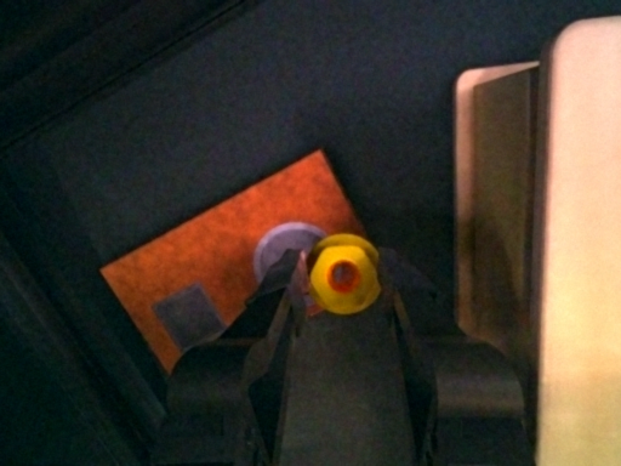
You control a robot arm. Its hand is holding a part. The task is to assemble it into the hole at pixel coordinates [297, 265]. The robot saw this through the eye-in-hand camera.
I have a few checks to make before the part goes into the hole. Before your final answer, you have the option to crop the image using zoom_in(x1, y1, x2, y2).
zoom_in(220, 80, 540, 400)
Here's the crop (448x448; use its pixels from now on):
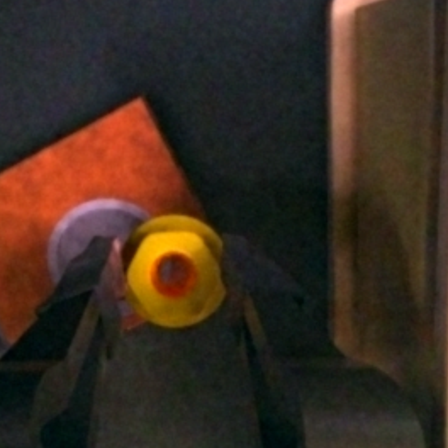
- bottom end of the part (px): (173, 270)
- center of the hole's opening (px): (108, 259)
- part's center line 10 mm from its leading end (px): (173, 273)
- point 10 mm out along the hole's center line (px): (105, 269)
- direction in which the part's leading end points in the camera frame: [0.10, -0.01, 1.00]
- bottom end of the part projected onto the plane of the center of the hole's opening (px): (174, 245)
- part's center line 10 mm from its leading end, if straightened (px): (173, 281)
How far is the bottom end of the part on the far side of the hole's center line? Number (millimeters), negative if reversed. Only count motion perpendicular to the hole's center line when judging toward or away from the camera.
-9.9
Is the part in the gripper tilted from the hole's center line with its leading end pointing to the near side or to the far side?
far side
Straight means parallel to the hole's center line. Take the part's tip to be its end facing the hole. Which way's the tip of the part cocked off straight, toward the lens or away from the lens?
Away
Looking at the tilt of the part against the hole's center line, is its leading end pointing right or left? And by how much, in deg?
right, 3 degrees
